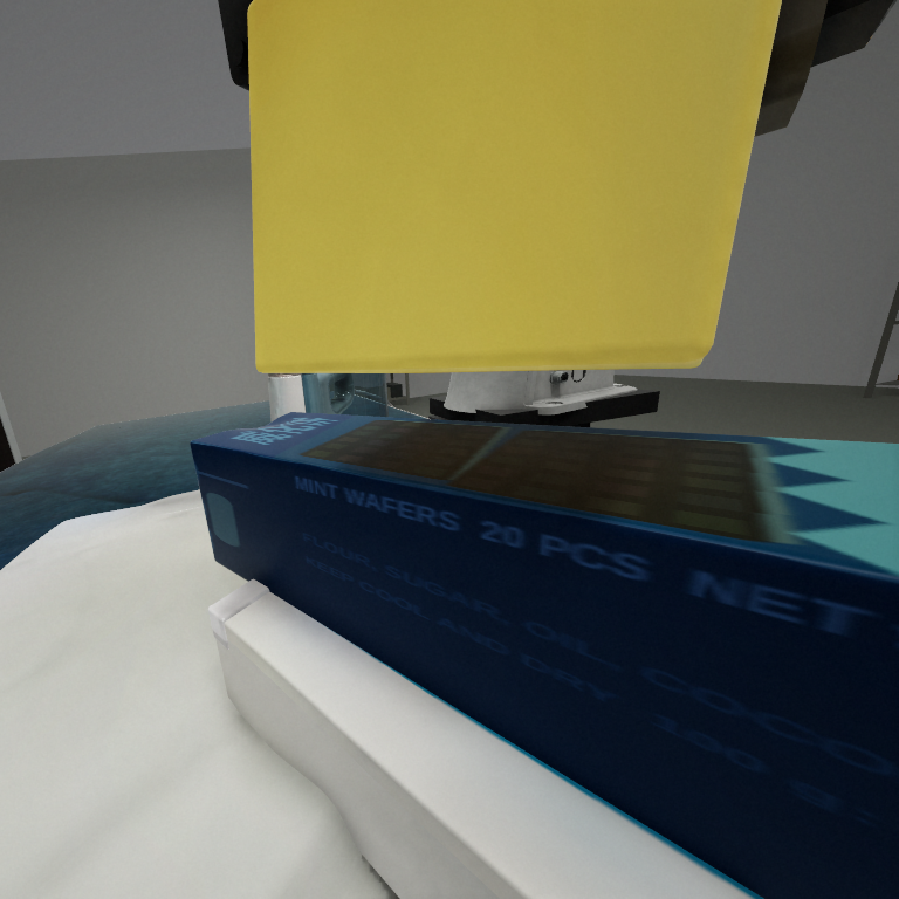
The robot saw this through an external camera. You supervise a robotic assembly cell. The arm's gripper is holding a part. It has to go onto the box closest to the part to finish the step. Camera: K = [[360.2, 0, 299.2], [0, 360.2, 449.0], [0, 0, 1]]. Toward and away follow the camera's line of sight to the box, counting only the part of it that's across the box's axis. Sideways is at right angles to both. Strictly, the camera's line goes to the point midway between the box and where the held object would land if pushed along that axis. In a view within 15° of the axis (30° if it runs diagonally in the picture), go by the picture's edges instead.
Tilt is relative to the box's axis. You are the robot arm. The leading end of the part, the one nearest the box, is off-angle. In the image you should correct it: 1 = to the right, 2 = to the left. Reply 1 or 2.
1
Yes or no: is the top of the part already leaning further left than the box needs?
no
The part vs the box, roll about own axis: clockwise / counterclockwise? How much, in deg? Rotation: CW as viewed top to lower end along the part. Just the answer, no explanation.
clockwise, 1 degree
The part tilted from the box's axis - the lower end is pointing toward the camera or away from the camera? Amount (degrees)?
toward, 7 degrees
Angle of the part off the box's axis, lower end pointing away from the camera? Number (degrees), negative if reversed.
-7
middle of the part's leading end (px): (472, 371)
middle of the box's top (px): (482, 448)
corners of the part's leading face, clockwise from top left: (254, 374), (709, 361), (700, 368), (412, 374)
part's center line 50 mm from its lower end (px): (492, 115)
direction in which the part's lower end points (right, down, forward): [0.01, 0.98, 0.19]
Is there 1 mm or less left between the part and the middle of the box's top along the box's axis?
no
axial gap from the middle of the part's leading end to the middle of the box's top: 18 mm
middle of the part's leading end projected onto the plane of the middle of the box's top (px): (472, 447)
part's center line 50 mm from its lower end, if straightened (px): (474, 103)
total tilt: 8 degrees
